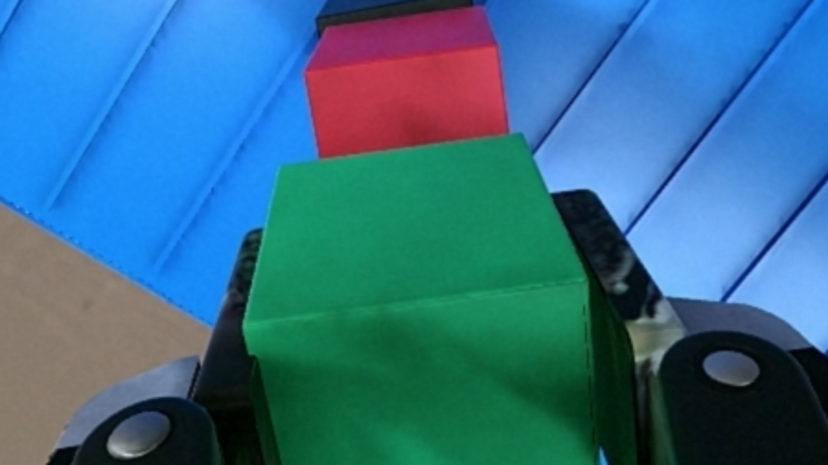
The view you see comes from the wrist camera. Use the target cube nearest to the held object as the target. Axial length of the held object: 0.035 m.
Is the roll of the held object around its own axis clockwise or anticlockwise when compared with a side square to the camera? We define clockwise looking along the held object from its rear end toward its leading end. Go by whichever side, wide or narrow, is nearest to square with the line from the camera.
anticlockwise
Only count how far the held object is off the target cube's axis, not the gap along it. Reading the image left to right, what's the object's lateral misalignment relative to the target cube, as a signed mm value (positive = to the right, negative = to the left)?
+0.8 mm
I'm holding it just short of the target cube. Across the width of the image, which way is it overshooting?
To the right.
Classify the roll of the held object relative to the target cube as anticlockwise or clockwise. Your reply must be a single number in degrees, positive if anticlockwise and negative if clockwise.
-1
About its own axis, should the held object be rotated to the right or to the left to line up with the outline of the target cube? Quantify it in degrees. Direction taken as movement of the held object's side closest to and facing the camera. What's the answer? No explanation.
1 deg left
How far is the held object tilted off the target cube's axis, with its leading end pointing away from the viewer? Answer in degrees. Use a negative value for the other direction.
-4
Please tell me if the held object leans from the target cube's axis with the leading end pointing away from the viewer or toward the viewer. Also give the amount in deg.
4 deg toward
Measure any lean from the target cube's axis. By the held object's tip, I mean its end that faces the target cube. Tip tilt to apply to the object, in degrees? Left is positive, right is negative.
-4°
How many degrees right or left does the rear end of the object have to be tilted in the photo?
4° left.
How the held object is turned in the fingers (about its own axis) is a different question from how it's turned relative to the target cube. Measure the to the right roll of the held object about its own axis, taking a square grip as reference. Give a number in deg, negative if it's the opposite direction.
1
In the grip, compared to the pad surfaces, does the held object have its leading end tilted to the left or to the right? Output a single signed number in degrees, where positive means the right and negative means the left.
0
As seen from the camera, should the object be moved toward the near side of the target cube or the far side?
near
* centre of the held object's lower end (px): (415, 253)
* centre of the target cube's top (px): (413, 149)
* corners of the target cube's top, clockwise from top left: (301, 69), (498, 42), (522, 226), (334, 249)
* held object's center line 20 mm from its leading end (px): (425, 345)
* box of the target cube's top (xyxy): [301, 42, 522, 249]
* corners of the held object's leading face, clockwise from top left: (277, 163), (522, 130), (541, 335), (316, 366)
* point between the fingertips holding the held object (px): (416, 262)
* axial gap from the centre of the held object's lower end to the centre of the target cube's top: 28.1 mm
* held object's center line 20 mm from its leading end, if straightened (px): (413, 334)
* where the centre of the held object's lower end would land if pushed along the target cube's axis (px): (417, 176)
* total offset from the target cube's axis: 5.3 mm
